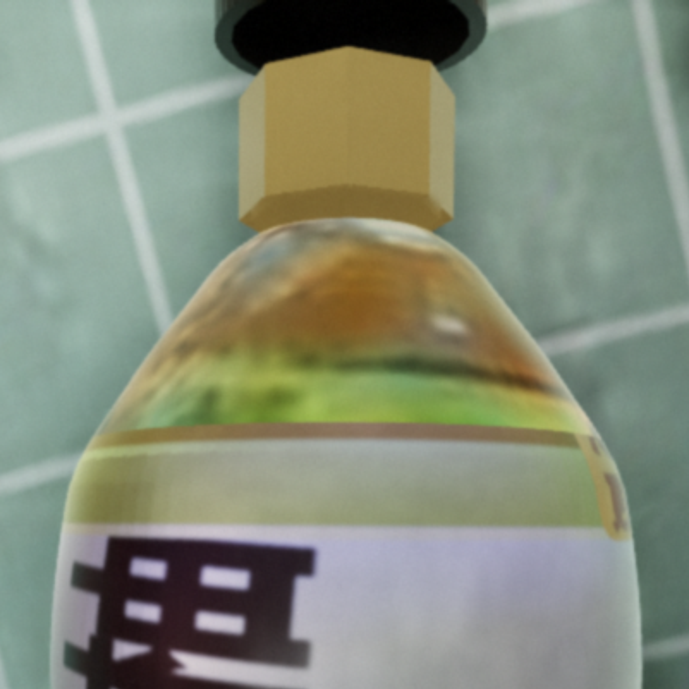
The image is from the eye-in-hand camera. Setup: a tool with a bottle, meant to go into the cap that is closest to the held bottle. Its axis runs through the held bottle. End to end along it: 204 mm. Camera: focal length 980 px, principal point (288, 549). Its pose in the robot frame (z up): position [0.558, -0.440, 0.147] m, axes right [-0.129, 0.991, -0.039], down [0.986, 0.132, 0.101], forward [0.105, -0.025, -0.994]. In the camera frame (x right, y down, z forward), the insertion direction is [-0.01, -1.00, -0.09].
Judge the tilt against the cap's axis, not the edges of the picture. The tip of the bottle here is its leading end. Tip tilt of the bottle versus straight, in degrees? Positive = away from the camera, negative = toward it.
+3.4°

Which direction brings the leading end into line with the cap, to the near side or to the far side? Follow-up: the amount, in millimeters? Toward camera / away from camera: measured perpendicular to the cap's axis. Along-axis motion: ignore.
near side, 4.7 mm

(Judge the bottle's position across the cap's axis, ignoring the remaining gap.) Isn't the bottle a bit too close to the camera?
No
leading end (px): (346, 97)

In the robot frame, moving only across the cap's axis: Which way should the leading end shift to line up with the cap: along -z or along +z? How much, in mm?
+z, 4.7 mm

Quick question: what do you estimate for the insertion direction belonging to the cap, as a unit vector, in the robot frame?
[-0.99, -0.14, -0.01]
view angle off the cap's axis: 67.9°
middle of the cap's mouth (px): (349, 38)
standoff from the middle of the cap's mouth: 4.8 mm
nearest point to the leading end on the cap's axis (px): (349, 82)

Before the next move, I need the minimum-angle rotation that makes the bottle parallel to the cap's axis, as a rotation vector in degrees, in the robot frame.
[0, 3, 1]
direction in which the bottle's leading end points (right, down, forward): [0.01, -1.00, -0.03]
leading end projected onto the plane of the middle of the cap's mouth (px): (346, 55)

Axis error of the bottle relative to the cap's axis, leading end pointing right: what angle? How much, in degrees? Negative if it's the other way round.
+0.7
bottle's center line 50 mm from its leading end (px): (342, 517)
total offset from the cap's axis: 4.7 mm
